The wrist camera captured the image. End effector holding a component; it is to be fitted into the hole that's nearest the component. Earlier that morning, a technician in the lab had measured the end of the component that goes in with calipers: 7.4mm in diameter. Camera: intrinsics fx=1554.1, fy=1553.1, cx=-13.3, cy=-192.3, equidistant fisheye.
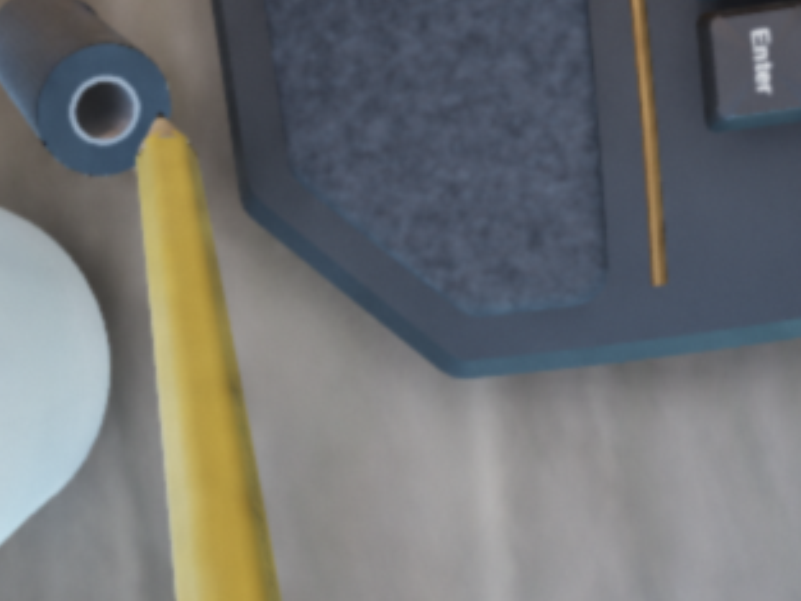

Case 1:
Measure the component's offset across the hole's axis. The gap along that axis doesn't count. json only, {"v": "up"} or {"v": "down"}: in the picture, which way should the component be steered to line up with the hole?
{"v": "down"}
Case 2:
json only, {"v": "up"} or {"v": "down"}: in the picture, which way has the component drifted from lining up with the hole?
{"v": "up"}
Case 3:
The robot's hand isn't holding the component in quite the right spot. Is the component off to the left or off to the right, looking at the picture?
It's off to the right.
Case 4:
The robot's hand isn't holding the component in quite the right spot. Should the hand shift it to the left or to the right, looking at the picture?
It should shift it to the left.
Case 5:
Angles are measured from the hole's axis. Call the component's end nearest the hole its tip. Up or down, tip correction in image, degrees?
Down 7°
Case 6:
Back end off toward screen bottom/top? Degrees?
Toward screen bottom, 7°
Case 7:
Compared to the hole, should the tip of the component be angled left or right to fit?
Left.
